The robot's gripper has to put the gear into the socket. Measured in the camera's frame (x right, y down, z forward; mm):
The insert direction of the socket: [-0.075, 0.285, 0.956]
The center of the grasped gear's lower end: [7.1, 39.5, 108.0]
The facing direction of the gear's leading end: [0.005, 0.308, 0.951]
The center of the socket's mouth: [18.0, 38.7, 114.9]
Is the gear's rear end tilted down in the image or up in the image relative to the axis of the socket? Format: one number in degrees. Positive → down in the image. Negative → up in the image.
-1
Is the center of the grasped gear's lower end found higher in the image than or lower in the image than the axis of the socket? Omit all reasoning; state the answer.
Lower
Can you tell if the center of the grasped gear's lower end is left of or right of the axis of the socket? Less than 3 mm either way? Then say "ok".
Left
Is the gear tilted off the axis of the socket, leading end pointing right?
Yes
